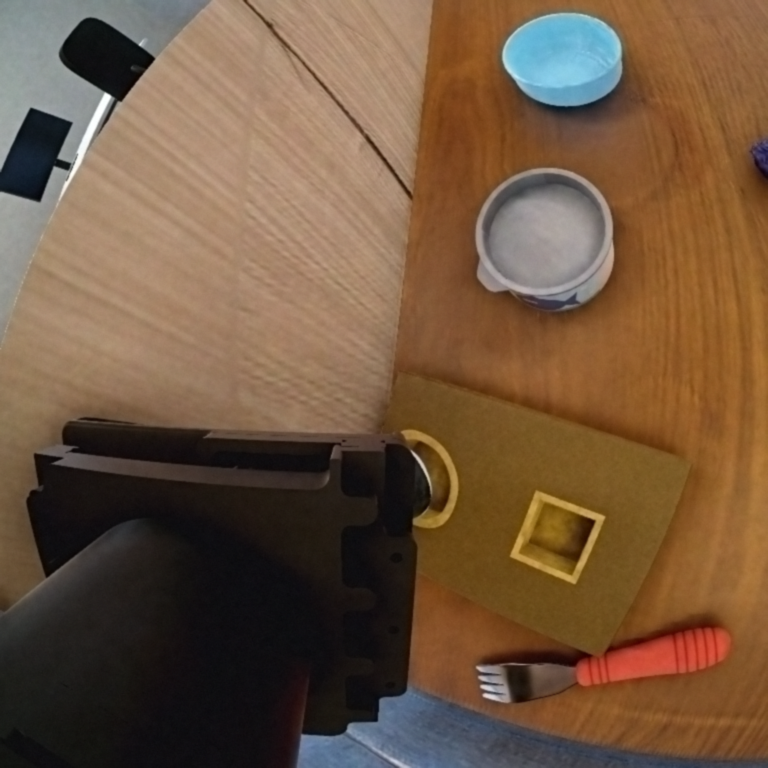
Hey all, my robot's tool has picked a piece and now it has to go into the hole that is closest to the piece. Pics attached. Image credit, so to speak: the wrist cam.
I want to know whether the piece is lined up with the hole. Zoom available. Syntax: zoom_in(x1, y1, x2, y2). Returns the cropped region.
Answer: zoom_in(350, 400, 500, 550)
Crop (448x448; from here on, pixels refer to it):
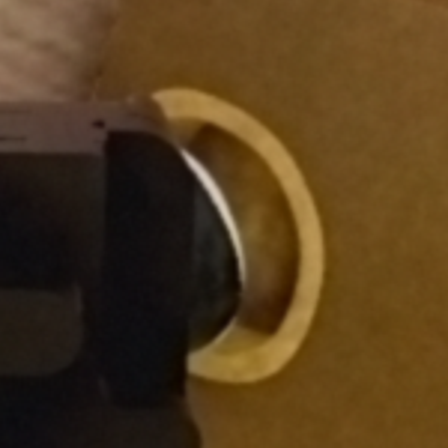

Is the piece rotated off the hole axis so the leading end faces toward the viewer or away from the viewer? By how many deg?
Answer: toward, 18°
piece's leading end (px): (180, 238)
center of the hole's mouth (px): (204, 235)
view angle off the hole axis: 30°
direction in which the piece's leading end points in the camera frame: [0.78, -0.04, 0.63]
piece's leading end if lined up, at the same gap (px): (182, 240)
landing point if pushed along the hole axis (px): (203, 234)
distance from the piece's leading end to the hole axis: 0.4 mm
